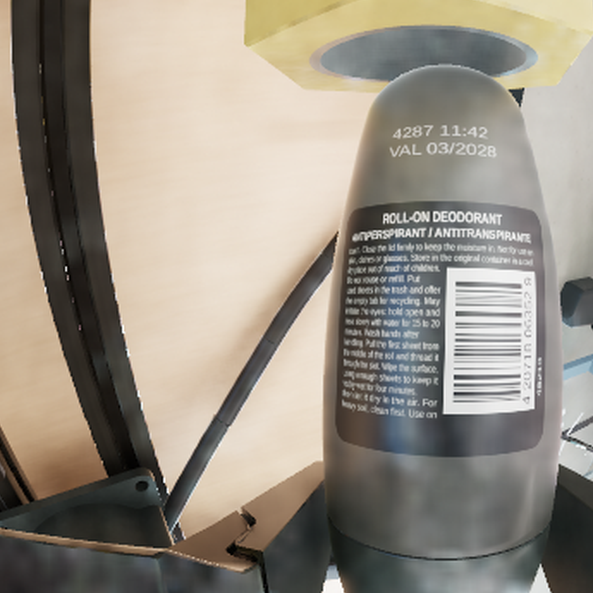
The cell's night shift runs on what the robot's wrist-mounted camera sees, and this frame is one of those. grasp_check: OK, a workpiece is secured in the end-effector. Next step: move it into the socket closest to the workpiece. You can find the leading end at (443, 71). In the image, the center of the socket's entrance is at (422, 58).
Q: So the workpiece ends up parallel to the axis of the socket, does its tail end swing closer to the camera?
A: No
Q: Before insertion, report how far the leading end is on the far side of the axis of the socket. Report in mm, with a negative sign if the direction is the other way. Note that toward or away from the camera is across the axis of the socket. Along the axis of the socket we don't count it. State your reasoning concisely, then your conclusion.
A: Leading end at (443, 71), socket at (422, 58)
Gap along the axis ≈ 0.6 mm
Pushed straight in, it lands at (443, 68)
Its miss has a component of 9.7 px farther from the camera
Scale that way ≈ 1.61 px/mm
Offset = 9.7 / 1.61 = 6.0 mm
=> 6.0
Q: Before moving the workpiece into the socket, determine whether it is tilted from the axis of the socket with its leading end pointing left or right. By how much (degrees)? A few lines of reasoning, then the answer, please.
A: Leading end at (443, 71)
50 mm back along its center line: (443, 330)
If it were straight, that would be at (444, 324)
The difference has a component of 1.8 px left
At about 5.31 px/mm, that's 1.8 / 5.31 = 0.3 mm
Its tail end leans asin(0.3 / 50) = 0° that way
=> 0°
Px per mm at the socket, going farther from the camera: 1.7
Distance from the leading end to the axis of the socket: 7.1 mm
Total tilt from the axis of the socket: 9°
